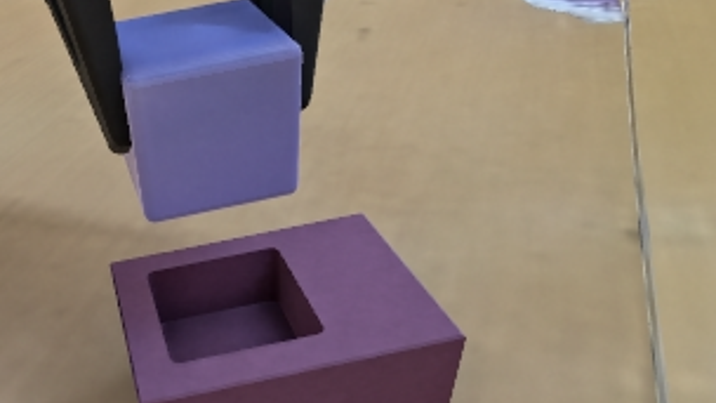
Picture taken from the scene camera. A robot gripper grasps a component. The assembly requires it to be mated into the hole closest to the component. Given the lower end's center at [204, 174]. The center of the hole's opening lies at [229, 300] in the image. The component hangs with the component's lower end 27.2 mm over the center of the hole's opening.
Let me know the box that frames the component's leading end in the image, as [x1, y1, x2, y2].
[122, 129, 300, 228]
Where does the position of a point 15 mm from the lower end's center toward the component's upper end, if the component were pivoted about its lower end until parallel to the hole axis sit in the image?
[198, 97]
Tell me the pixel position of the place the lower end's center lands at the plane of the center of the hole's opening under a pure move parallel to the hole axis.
[213, 287]
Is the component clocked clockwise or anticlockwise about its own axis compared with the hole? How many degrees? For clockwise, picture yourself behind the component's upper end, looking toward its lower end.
1 deg anticlockwise
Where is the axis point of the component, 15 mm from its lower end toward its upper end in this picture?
[198, 98]
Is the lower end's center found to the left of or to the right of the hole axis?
Left
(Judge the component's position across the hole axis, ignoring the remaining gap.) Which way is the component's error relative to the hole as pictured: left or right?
Left
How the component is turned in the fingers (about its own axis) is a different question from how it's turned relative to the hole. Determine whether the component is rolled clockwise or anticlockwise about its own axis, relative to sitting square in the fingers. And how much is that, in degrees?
0 deg
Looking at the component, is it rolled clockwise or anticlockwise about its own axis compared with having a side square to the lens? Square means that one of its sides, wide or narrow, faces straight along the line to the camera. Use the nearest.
Anticlockwise
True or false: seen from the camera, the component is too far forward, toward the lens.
False
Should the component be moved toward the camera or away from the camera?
toward the camera
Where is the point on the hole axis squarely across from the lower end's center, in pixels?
[221, 185]
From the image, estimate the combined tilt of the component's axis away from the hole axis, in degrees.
1
